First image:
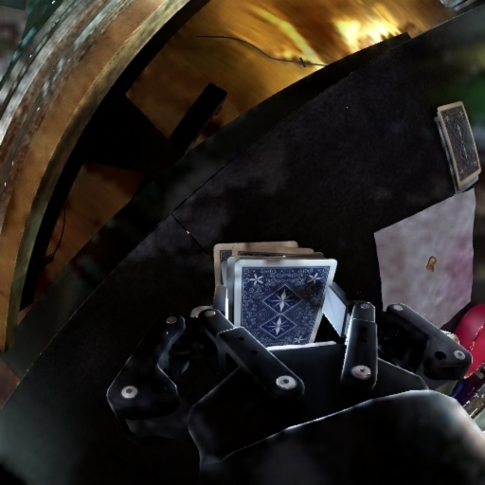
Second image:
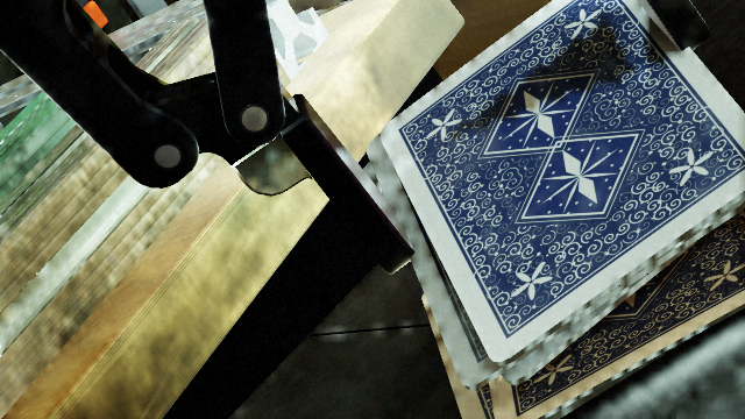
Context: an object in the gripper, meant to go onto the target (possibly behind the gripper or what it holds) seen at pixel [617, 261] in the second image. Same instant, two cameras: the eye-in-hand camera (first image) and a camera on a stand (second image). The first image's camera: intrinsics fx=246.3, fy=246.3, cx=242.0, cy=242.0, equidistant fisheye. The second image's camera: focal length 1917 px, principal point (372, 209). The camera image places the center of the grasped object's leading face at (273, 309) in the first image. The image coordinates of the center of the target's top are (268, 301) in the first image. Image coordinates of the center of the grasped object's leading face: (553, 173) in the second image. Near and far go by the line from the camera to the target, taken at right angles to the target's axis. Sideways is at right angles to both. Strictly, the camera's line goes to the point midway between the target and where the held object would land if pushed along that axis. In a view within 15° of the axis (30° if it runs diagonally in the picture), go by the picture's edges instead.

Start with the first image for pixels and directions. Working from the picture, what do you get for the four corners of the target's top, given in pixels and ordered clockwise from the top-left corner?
(232, 243), (315, 248), (297, 345), (225, 347)
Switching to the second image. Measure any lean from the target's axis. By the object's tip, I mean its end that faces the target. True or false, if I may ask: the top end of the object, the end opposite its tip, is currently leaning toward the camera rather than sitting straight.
True
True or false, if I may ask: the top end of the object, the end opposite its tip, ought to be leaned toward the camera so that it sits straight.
False
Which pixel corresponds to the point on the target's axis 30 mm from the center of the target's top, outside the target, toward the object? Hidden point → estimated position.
(542, 141)
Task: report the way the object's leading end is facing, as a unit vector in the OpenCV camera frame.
[0.56, 0.62, 0.55]
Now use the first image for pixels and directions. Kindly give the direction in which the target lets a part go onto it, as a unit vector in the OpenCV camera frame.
[-0.12, -0.21, 0.97]
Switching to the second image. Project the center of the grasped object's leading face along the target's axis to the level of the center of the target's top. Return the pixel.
(607, 258)
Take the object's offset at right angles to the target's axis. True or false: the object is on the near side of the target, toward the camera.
False
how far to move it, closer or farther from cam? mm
closer, 4.3 mm
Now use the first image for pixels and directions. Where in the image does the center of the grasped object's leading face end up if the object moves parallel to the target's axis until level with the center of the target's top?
(267, 296)
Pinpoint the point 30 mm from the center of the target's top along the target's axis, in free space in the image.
(278, 320)
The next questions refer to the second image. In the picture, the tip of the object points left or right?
right
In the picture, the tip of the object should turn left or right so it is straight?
left
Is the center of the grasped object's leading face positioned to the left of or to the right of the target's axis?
Left
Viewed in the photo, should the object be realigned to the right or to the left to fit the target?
Right
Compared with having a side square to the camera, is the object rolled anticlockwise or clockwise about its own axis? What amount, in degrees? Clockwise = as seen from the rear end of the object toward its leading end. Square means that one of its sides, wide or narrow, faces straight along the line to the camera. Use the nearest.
2° clockwise
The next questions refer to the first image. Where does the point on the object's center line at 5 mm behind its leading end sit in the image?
(274, 314)
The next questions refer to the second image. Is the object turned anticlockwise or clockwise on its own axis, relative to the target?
Anticlockwise
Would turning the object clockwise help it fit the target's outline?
Yes.
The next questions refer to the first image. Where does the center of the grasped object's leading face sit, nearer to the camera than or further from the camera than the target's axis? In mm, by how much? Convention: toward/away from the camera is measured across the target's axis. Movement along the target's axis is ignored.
4.5 mm nearer
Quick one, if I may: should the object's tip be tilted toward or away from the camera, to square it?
Away
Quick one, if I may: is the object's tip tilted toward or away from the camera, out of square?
Toward
